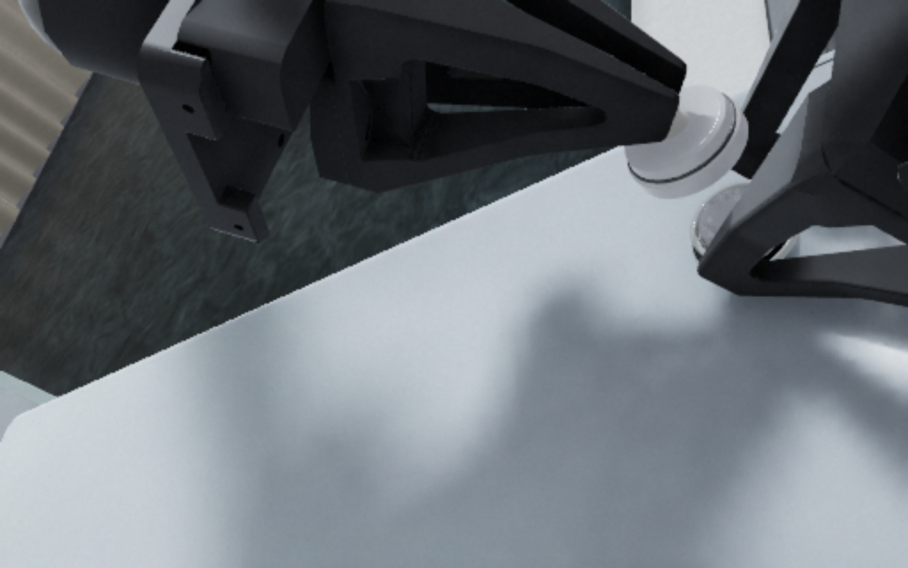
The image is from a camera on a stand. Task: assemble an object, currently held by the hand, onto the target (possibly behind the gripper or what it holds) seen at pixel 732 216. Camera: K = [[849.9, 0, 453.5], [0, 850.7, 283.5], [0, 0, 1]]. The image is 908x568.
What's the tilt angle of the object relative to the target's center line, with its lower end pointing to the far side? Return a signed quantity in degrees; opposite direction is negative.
-1
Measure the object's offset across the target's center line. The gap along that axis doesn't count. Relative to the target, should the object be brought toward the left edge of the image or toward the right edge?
It should be brought toward the left edge.
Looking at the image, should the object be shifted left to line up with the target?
Yes
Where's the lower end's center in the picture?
(690, 151)
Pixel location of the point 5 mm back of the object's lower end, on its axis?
(681, 138)
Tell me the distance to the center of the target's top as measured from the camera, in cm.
23.7 cm
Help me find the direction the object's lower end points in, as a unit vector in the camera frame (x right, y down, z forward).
[0.61, 0.53, 0.59]
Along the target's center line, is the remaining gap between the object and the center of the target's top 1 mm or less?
no
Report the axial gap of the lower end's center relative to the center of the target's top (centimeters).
2.6 cm
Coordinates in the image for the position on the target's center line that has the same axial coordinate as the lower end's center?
(686, 157)
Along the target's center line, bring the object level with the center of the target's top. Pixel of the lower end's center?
(736, 210)
